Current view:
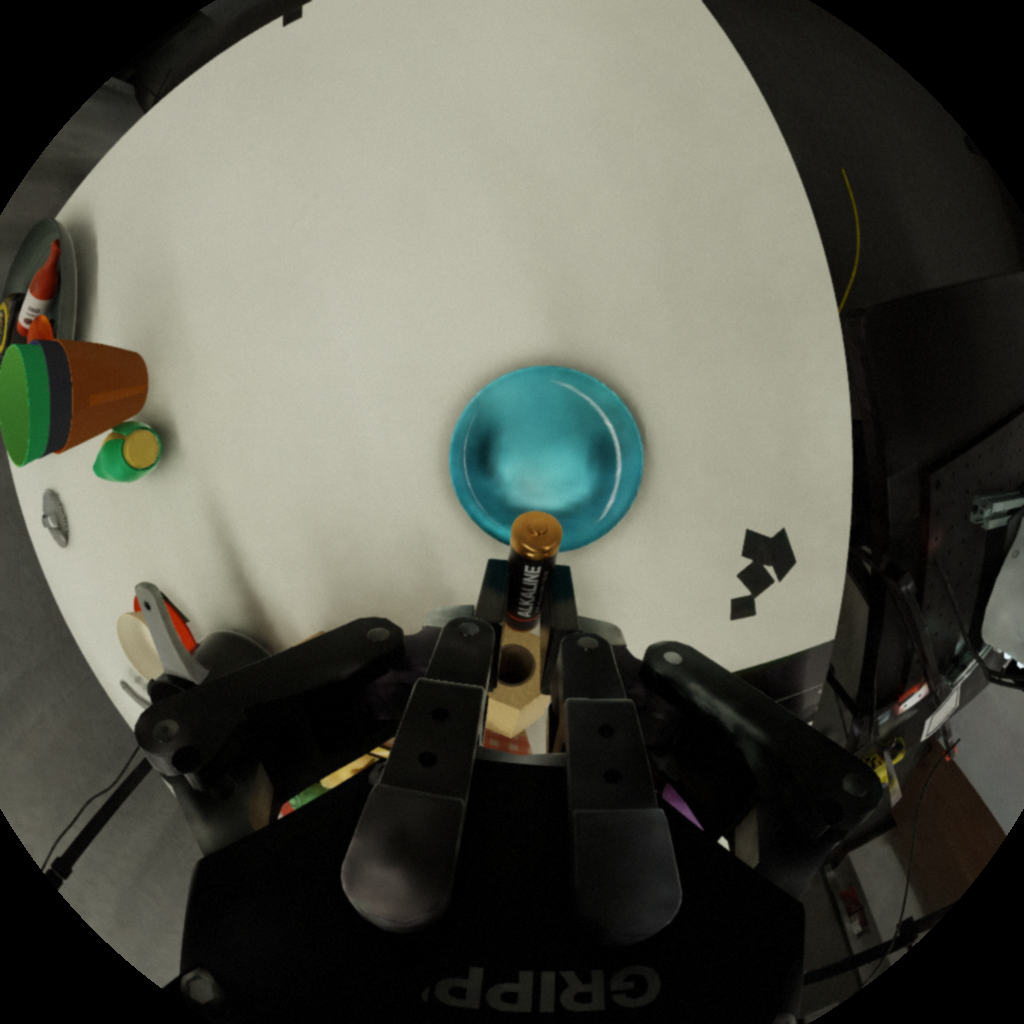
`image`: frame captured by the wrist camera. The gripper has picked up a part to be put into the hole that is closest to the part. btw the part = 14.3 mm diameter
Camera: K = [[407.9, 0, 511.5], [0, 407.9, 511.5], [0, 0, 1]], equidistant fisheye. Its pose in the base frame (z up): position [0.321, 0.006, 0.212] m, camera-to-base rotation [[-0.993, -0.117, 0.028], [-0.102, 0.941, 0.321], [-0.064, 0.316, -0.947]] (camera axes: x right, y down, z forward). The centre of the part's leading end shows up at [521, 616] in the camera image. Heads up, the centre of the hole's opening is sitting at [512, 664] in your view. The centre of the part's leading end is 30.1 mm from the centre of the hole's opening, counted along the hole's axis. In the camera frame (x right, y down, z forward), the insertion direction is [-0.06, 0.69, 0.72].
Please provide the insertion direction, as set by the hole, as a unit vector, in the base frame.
[0.00, 0.89, -0.46]
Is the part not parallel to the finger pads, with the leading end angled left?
Yes
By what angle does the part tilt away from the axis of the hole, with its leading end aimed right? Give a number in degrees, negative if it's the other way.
0
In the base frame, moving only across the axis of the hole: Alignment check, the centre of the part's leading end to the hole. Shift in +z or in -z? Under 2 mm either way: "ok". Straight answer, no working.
+z
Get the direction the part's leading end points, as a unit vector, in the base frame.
[0.01, 0.89, -0.46]
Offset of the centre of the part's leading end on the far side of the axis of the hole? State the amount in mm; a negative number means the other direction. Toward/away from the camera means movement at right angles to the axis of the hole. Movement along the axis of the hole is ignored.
6.9
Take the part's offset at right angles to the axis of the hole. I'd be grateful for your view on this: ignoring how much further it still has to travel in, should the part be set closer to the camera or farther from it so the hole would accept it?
closer
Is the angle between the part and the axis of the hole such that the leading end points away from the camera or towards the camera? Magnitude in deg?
0°
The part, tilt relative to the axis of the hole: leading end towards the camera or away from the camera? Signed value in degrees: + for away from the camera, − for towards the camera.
0
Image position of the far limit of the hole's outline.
[515, 646]
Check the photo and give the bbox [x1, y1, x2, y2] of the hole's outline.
[492, 646, 532, 683]
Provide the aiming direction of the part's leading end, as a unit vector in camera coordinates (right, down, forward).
[-0.07, 0.69, 0.72]
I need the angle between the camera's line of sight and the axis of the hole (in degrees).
23
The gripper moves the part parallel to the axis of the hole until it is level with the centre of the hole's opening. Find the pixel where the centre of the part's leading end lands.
[515, 650]
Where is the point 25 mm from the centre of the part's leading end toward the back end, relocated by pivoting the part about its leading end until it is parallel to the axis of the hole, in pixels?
[528, 577]
